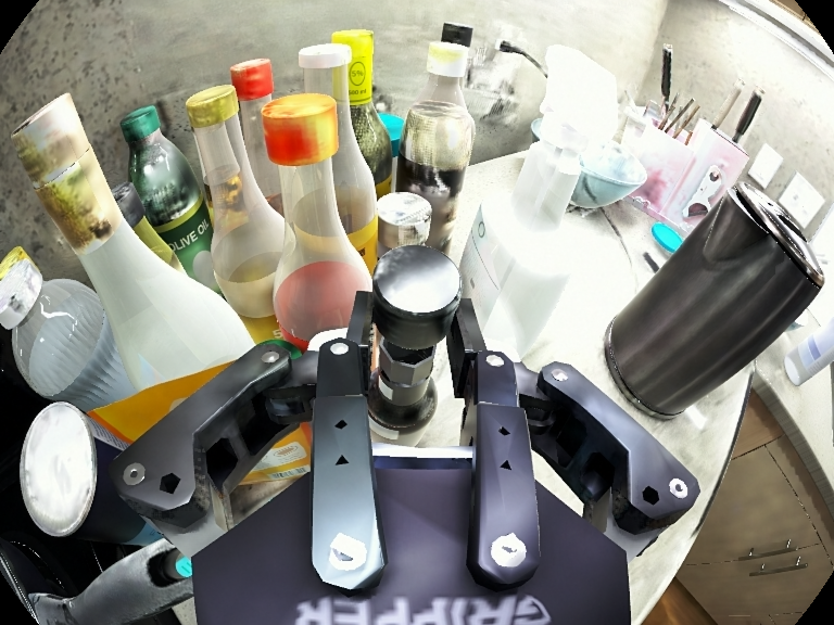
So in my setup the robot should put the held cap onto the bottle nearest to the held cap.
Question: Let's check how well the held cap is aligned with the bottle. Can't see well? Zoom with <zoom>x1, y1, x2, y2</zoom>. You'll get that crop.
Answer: <zoom>310, 250, 490, 430</zoom>
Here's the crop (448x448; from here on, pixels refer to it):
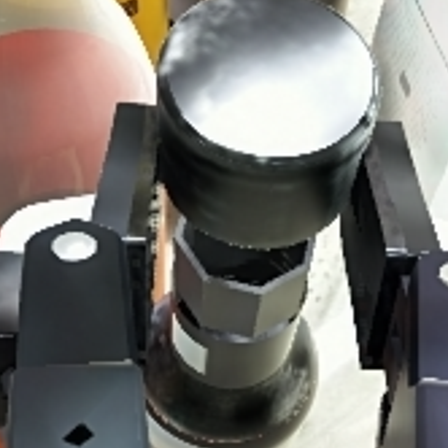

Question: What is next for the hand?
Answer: Swing the held cap's top 3 degrees farther from the camera, pivoting on its lower end. Then slide it straight on.

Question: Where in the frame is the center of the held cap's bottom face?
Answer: (257, 158)

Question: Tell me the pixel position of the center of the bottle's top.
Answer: (248, 228)

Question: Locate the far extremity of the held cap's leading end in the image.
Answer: (268, 79)

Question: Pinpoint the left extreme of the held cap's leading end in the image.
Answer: (156, 145)

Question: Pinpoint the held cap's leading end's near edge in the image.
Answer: (244, 249)

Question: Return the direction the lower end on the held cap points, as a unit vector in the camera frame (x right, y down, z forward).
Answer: [-0.08, 0.53, 0.84]

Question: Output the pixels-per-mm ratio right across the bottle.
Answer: 5.2

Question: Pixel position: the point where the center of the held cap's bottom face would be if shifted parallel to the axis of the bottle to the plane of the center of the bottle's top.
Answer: (247, 232)
